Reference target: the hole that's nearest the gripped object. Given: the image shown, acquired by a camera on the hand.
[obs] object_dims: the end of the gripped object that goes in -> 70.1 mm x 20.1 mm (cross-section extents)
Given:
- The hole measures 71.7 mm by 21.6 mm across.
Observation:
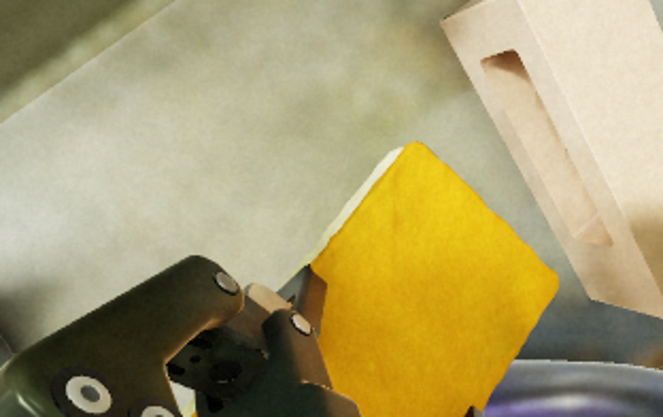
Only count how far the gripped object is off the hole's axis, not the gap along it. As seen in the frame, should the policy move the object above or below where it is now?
Above
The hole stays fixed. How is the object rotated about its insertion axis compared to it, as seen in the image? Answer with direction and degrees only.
counterclockwise 5 degrees
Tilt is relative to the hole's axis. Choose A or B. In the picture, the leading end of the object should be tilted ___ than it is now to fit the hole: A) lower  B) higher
A
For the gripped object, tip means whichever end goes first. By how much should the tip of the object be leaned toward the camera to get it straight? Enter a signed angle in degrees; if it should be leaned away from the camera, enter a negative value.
2°
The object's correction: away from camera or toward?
Toward the camera.
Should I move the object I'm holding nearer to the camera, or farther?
I should move it nearer.
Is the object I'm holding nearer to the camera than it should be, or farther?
It's farther than it should be.
